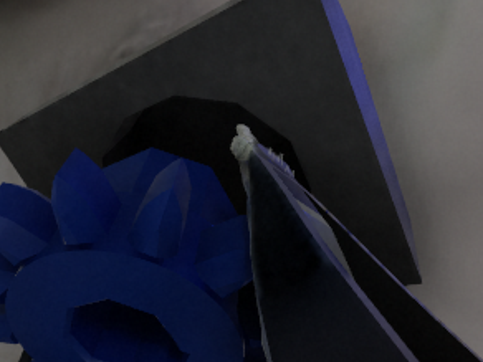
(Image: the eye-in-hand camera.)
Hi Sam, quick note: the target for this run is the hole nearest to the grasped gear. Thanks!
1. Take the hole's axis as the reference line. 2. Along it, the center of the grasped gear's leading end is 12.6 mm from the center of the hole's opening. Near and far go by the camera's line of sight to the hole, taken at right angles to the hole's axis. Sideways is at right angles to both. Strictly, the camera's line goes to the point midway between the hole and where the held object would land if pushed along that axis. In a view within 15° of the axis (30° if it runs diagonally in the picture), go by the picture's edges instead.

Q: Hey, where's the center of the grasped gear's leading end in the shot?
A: (162, 211)
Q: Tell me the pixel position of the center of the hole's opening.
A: (198, 199)
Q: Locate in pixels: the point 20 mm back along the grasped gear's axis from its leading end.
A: (136, 288)
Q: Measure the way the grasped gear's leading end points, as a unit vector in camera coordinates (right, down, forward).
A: [0.23, -0.59, 0.78]
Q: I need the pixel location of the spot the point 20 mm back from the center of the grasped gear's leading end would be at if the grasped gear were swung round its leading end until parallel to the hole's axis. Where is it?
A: (120, 280)
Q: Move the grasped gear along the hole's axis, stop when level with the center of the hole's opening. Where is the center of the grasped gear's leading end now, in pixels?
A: (182, 180)
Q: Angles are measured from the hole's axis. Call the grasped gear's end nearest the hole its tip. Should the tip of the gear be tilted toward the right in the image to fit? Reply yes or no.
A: yes
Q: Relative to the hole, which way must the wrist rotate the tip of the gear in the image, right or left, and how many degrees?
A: Right, 8.3 degrees
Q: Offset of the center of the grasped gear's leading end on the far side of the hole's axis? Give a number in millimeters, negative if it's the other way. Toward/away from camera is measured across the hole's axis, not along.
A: -2.4
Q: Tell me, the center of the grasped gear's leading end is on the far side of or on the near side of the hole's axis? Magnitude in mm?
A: 2.4 mm to the near side
